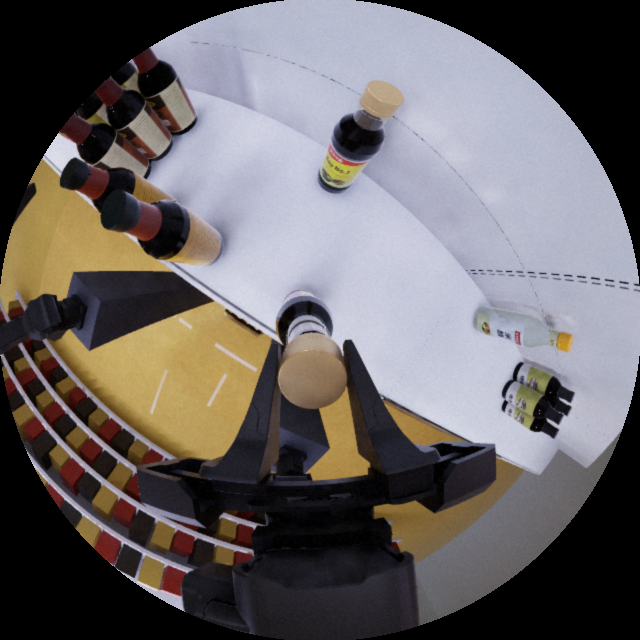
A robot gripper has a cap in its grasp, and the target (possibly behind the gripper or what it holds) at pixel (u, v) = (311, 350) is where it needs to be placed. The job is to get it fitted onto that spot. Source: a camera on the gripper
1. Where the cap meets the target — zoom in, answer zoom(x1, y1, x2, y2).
zoom(250, 290, 350, 390)
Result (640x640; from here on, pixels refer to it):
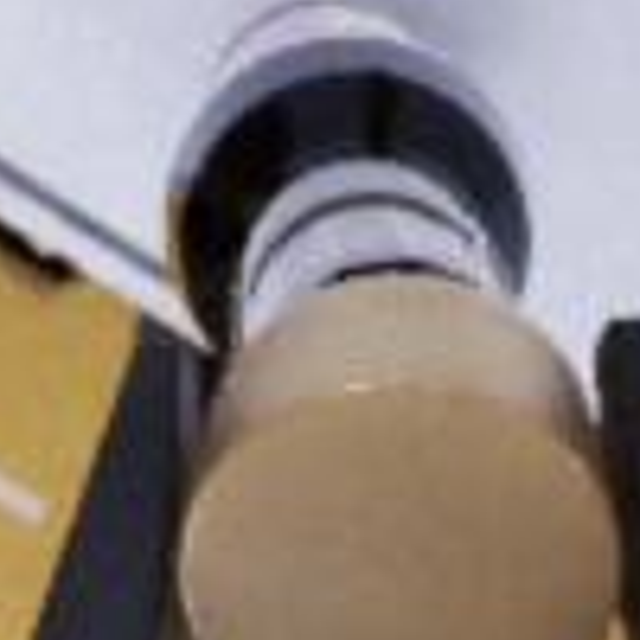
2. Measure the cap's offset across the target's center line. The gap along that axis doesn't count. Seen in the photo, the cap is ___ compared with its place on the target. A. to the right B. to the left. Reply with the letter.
B
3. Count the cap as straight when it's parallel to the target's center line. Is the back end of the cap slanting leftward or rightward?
It slants leftward.
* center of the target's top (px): (394, 389)
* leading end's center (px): (401, 456)
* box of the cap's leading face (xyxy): [207, 269, 594, 621]
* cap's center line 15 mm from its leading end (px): (406, 533)
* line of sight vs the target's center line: 20 degrees
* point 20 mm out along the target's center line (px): (418, 456)
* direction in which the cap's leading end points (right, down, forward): [-0.06, -0.28, 0.96]
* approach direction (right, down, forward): [-0.15, -0.18, 0.97]
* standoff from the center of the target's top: 19 mm
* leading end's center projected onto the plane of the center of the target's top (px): (380, 392)
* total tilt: 7 degrees
